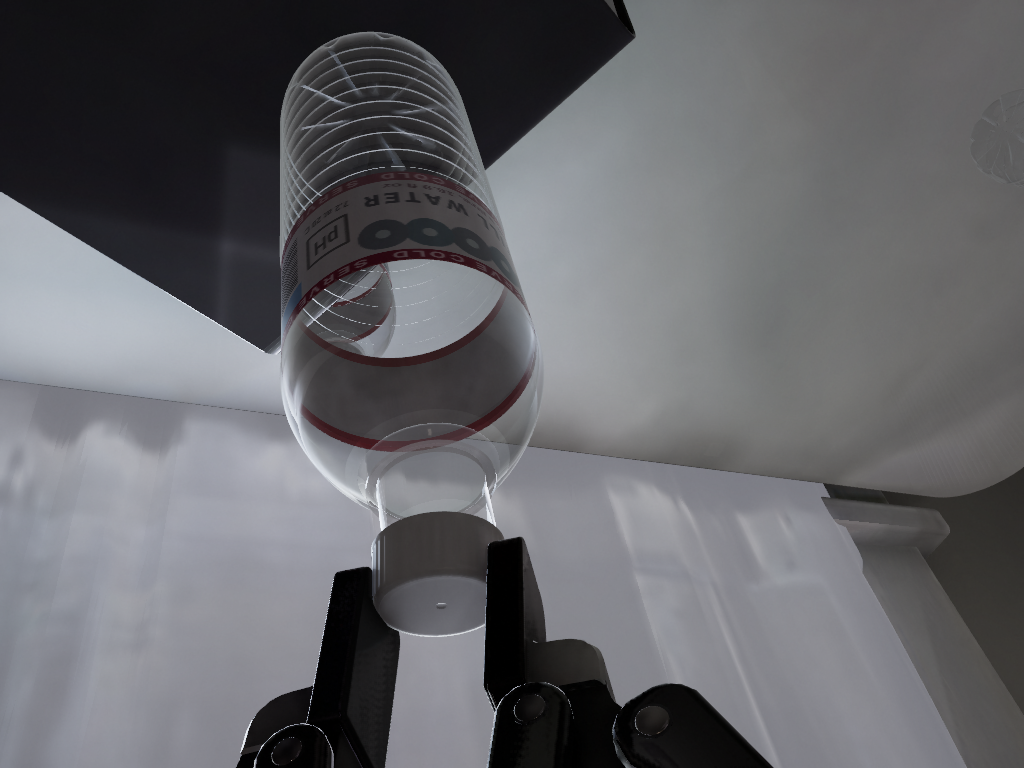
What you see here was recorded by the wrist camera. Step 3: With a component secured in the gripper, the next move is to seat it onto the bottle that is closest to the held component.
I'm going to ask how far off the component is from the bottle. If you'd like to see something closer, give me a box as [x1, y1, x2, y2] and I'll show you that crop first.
[340, 400, 580, 640]
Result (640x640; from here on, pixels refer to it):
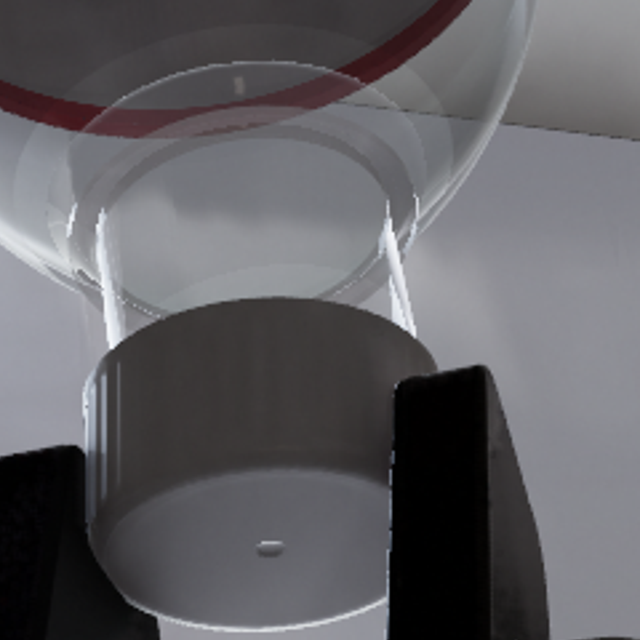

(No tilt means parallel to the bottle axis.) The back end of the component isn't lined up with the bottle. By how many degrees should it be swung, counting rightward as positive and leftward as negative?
+5°

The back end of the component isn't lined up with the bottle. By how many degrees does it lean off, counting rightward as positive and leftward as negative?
-5°

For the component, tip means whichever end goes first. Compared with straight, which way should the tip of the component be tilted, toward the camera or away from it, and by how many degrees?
Away from the camera, 4°

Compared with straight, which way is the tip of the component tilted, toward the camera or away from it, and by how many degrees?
Toward the camera, 4°
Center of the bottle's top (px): (245, 240)
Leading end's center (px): (263, 399)
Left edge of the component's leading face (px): (84, 417)
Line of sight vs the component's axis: 58 degrees

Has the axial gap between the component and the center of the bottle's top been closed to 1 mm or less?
No
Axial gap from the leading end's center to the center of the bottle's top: 16 mm
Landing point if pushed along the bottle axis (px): (239, 246)
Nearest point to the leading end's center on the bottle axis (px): (270, 393)
